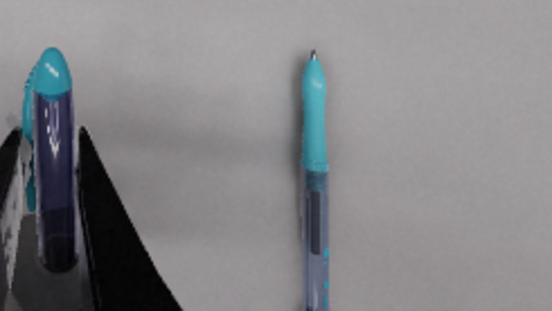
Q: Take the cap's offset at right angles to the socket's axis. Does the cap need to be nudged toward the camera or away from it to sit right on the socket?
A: Away from it

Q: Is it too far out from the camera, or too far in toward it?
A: Too far in toward the camera, 2.5 mm.

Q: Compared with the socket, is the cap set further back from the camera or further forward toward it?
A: Further forward

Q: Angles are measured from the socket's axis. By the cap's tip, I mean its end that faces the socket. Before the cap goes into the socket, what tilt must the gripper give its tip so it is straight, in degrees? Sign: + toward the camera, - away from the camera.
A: +3°

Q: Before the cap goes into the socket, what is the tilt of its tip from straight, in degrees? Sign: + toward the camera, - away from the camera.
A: -3°
